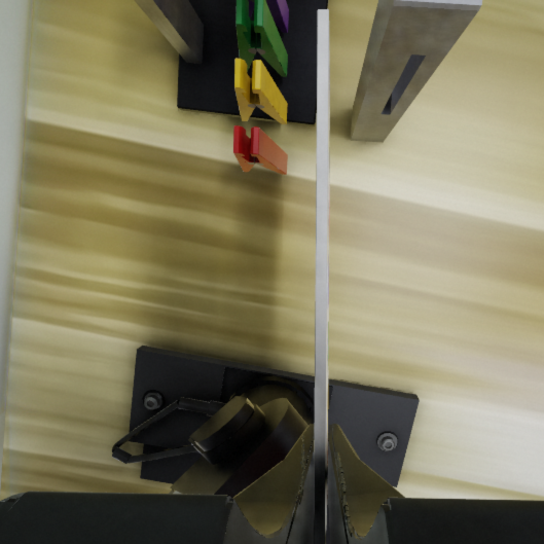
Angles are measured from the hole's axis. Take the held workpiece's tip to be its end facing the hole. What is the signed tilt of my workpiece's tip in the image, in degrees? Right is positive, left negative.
-4°
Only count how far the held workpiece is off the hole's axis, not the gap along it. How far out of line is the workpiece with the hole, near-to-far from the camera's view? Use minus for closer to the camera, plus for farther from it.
-36 mm
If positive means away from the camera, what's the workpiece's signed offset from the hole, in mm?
-36 mm
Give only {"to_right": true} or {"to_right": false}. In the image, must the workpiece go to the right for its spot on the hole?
{"to_right": true}
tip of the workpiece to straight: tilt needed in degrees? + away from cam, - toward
-13°
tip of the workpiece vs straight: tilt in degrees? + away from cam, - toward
+13°
